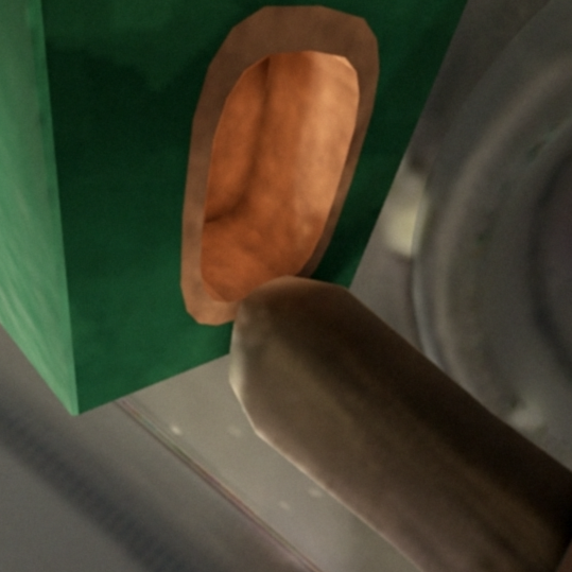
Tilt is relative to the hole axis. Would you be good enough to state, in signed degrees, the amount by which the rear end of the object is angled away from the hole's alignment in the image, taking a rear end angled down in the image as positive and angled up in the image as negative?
-5°

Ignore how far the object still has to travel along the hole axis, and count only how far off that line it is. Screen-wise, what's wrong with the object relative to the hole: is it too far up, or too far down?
It's too far down on the screen.

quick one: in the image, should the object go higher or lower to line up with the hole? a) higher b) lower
a

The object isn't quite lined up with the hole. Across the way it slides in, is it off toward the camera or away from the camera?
away

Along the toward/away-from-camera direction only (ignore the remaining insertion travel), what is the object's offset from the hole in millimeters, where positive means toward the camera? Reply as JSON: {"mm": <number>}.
{"mm": -15.4}
